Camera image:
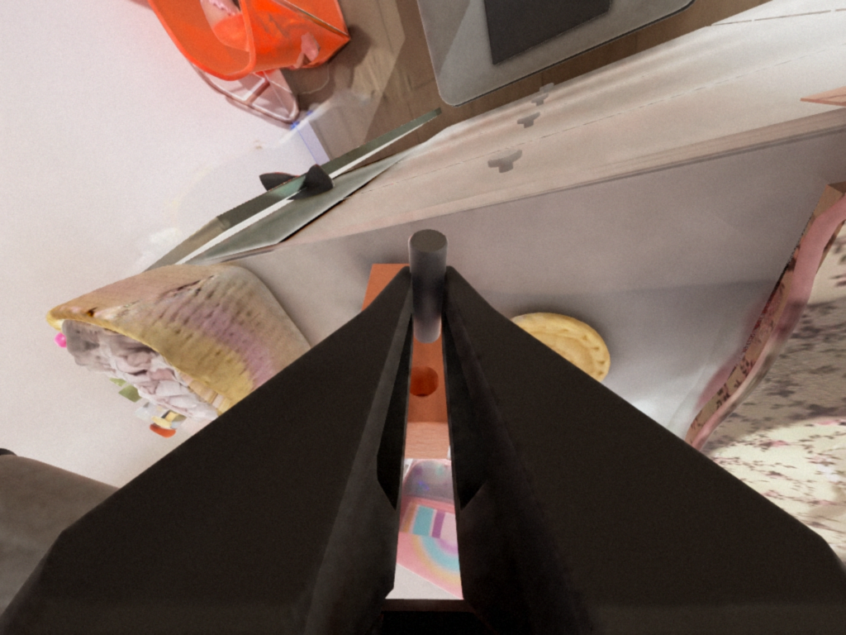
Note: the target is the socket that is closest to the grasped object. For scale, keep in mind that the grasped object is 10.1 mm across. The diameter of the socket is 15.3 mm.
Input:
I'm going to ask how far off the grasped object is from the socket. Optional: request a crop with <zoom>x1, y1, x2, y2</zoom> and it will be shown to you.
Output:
<zoom>350, 220, 570, 440</zoom>
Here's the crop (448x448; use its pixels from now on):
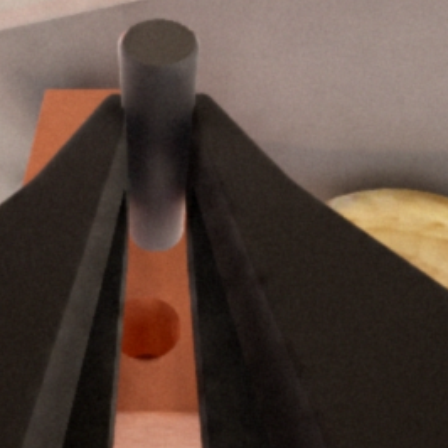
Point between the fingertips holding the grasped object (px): [158, 125]
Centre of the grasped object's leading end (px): [155, 232]
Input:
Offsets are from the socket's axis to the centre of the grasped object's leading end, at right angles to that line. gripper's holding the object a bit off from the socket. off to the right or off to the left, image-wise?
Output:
to the right
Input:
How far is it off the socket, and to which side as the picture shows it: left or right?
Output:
2.2 mm to the right
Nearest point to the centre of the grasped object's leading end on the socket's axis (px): [144, 259]
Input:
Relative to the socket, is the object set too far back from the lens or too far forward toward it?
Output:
Too far back from the lens, 6.3 mm.
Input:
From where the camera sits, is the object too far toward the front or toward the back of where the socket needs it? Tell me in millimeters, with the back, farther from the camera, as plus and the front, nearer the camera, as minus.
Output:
+6.3 mm
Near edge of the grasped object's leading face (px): [156, 255]
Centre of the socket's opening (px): [145, 326]
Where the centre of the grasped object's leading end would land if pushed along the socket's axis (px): [155, 301]
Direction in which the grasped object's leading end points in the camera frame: [0.00, 0.58, 0.81]
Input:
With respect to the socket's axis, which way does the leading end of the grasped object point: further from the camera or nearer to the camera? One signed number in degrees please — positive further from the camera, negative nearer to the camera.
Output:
8
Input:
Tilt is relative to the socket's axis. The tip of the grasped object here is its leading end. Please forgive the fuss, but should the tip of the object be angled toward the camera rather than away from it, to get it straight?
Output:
Yes
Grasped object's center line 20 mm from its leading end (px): [156, 166]
